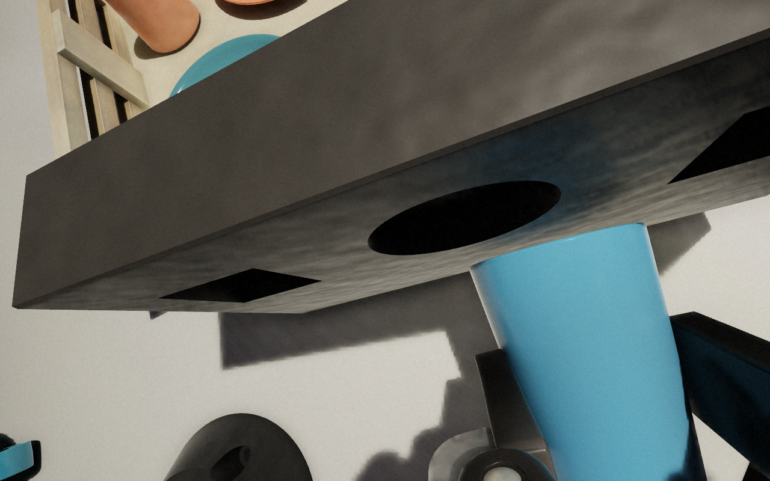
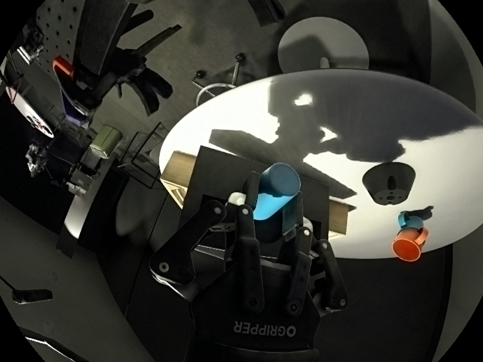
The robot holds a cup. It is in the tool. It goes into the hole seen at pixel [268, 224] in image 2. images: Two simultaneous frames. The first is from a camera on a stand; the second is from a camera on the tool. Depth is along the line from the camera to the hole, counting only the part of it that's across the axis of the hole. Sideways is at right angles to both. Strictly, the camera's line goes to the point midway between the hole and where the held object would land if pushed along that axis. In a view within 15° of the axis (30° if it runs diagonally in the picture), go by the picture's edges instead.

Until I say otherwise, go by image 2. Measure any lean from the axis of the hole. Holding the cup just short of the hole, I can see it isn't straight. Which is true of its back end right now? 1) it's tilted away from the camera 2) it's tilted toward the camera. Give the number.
1

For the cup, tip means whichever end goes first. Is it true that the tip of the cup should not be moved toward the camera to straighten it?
Yes

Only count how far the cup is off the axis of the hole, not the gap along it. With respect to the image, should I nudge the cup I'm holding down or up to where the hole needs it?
down

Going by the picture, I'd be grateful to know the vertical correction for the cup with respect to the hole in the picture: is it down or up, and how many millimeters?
Down, 26.6 mm

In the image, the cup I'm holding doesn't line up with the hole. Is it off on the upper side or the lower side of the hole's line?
upper

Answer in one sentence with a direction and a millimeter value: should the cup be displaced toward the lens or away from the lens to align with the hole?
It should be displaced 4.3 mm away from the lens.

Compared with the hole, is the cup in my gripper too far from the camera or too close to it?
It's too close to the camera.

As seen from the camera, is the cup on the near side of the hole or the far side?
near

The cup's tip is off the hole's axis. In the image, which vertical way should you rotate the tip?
Up

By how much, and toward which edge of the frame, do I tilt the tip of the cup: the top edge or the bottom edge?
4.7° toward the top edge
